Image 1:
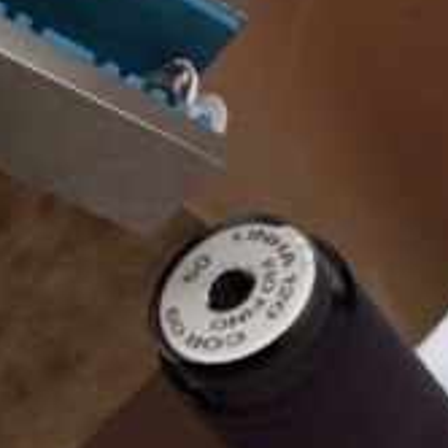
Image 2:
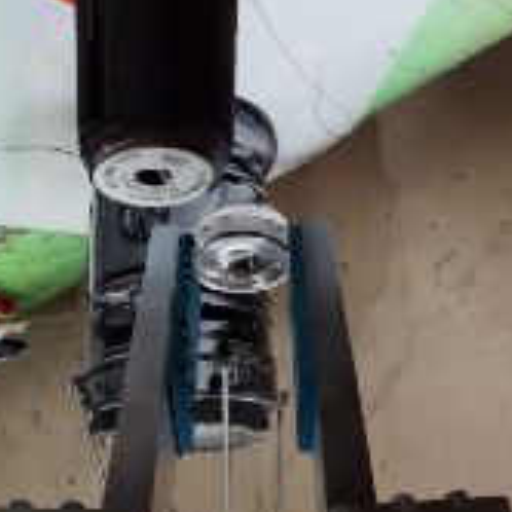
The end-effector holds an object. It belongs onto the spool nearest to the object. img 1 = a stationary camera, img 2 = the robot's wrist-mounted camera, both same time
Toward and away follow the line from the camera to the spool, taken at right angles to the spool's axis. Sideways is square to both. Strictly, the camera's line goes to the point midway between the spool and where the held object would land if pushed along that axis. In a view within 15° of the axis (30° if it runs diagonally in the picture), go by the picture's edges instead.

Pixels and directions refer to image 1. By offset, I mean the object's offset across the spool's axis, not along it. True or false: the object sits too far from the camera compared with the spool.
True
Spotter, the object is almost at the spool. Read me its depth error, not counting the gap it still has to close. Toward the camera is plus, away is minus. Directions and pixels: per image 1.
-18.0 mm
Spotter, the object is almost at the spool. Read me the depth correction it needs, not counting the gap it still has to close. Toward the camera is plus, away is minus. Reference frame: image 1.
+18.0 mm
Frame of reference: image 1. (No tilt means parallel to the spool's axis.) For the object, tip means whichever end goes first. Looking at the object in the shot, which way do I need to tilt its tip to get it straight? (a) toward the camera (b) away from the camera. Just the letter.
b
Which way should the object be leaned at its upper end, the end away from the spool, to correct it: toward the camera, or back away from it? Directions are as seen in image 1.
Toward the camera
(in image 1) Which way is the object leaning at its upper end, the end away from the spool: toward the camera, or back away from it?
Back away from it
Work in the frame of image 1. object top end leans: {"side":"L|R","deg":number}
{"side":"L","deg":10}
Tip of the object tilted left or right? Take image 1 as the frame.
Right
